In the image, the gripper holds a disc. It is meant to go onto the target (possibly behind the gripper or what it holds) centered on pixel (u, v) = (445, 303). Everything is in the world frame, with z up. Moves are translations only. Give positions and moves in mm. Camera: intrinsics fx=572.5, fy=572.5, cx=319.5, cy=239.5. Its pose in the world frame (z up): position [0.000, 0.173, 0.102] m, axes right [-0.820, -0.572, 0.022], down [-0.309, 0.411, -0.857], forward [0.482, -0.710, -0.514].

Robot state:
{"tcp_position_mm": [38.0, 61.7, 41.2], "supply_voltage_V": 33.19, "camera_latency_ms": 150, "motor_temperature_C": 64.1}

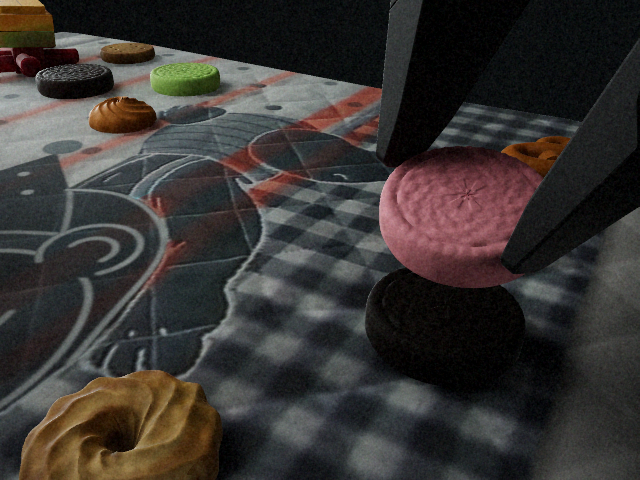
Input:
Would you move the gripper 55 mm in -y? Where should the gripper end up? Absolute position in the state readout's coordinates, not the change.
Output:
[38.0, 6.7, 41.2]
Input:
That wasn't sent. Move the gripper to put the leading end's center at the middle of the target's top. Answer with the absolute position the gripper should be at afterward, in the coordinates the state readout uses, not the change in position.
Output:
[39.8, 59.3, 15.9]
